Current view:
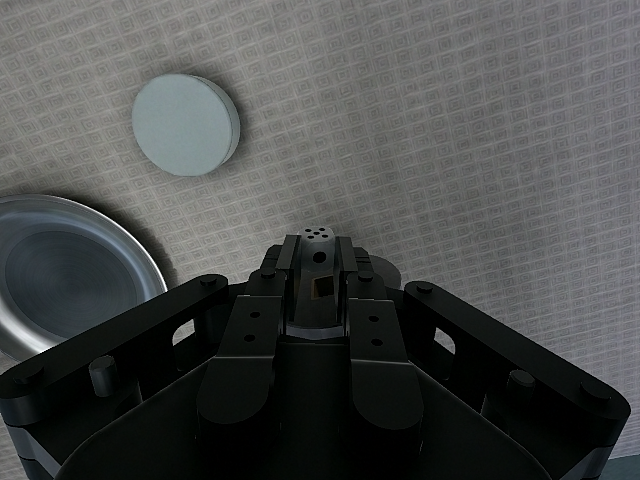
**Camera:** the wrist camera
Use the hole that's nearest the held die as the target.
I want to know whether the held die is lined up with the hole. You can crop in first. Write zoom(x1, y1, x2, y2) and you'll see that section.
zoom(270, 210, 370, 310)
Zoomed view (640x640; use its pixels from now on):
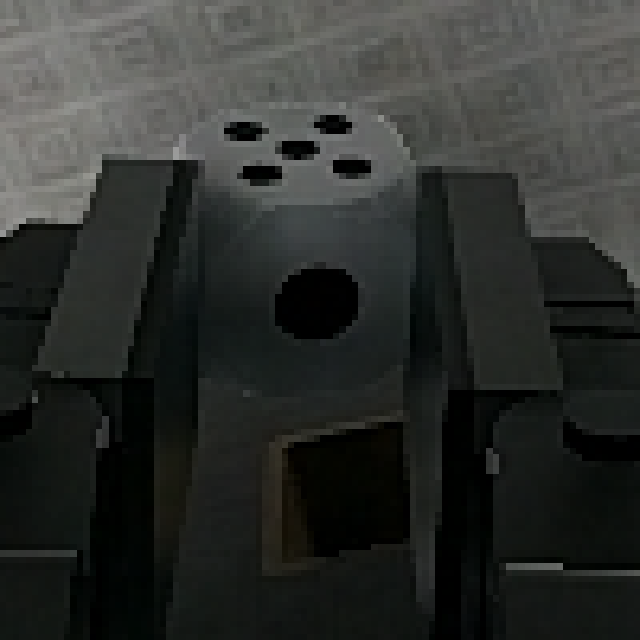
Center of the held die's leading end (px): [293, 341]
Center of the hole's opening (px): [400, 477]
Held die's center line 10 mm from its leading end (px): [296, 226]
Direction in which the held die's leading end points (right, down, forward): [-0.02, 0.87, 0.49]
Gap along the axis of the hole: 12.0 mm
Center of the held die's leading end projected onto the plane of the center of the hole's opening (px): [329, 477]
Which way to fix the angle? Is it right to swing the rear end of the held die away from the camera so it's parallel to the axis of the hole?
Yes
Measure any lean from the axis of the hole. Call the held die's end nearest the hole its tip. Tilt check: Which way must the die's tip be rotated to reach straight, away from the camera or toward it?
The tip must be rotated 8.3° toward the camera.
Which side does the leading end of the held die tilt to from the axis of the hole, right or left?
Left
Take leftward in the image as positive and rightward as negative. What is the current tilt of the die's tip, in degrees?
13.5°
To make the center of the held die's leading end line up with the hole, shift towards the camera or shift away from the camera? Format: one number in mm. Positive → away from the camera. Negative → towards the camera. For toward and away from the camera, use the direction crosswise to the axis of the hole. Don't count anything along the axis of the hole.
-2.8
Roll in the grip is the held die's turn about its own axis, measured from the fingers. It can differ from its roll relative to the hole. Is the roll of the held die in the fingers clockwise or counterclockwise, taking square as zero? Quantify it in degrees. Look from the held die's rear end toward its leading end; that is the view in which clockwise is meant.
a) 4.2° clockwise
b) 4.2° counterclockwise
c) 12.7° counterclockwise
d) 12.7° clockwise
c
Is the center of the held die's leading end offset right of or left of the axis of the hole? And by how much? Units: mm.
5.3 mm left
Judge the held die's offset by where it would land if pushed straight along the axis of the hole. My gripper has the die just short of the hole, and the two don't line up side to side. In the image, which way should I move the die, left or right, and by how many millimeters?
Right, 5.3 mm
